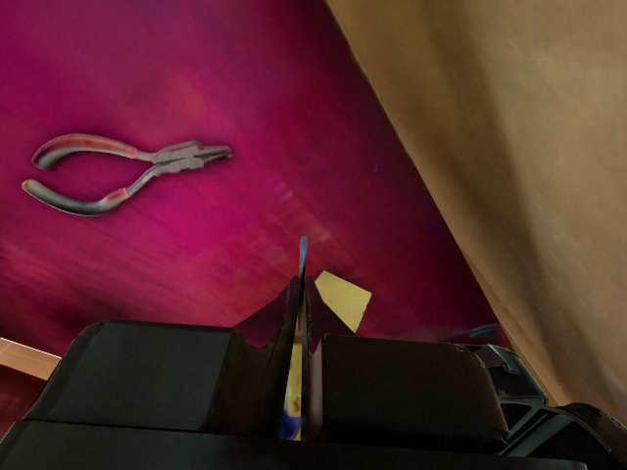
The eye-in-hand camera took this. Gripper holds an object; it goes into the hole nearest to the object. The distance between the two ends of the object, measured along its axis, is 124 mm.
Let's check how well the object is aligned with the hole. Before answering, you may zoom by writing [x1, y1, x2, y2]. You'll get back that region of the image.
[200, 310, 360, 470]
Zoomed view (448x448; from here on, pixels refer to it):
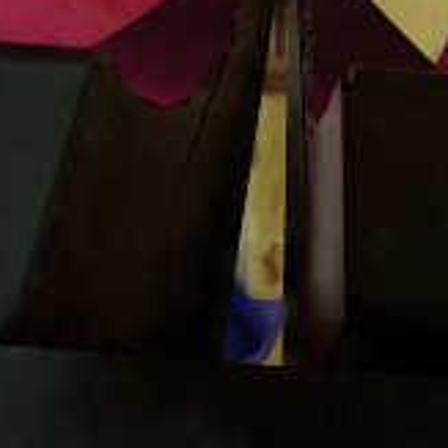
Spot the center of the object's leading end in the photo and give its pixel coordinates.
[268, 265]
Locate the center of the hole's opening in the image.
[222, 299]
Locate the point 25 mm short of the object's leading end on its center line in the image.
[271, 194]
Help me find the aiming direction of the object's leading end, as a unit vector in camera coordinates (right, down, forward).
[-0.06, 0.88, 0.48]
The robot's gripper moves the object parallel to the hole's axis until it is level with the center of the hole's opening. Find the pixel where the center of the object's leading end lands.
[267, 268]
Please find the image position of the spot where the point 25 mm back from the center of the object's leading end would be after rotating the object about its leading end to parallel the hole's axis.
[281, 215]
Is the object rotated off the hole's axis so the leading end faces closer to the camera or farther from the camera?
Closer
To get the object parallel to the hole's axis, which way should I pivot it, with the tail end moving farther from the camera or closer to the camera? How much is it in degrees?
9 degrees closer
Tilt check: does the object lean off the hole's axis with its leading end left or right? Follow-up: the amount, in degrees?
7 degrees right
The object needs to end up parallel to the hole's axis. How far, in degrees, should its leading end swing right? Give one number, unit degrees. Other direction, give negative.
-7
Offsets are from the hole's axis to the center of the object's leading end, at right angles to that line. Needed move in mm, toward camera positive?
8.7 mm
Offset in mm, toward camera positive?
-8.7 mm
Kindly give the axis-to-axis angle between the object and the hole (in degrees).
11
